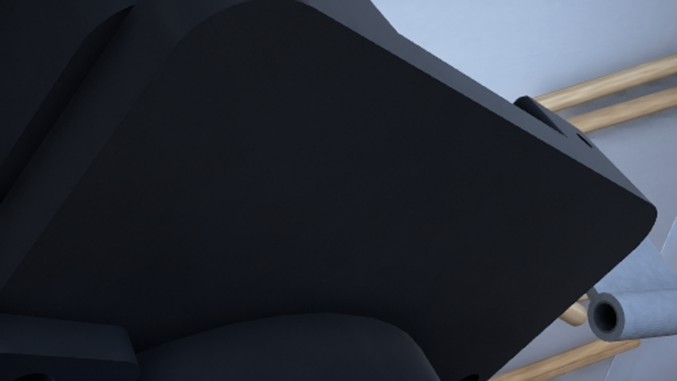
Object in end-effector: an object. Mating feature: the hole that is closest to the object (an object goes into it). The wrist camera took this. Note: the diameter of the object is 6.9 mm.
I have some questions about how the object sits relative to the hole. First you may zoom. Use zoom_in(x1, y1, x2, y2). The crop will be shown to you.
zoom_in(500, 241, 640, 381)
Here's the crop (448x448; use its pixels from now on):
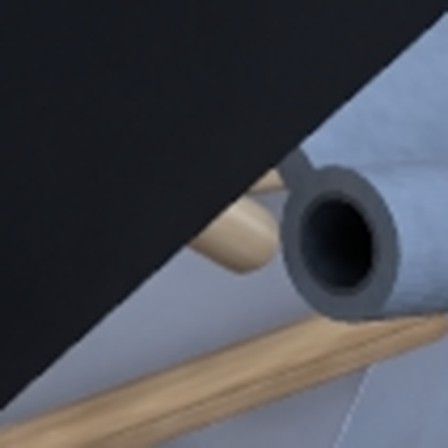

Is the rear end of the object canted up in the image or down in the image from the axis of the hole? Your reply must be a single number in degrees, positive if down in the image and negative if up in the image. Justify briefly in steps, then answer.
Leading end at (252, 242)
10 mm back along its center line: (191, 206)
If it were straight, that would be at (173, 249)
The difference has a component of 41.3 px up in the image
At about 10.85 px/mm, that's 41.3 / 10.85 = 3.8 mm
Its rear end leans asin(3.8 / 10) = 22° that way, so its leading end points down in the image
Answer: -22

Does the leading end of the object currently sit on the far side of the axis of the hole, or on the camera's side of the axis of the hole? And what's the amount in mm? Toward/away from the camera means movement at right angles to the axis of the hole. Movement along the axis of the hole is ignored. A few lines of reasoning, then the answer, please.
Leading end at (252, 242), hole at (338, 243)
Gap along the axis ≈ 4.2 mm
Pushed straight in, it lands at (284, 240)
Its miss has a component of 52.9 px away from the camera
Scale that way ≈ 7.88 px/mm
Offset = 52.9 / 7.88 = 6.7 mm
Answer: far side, 6.7 mm
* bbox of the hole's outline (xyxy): [304, 199, 373, 288]
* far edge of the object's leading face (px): (221, 242)
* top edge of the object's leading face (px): (255, 208)
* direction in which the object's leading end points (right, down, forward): [0.74, 0.43, 0.52]
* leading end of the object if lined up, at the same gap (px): (306, 246)
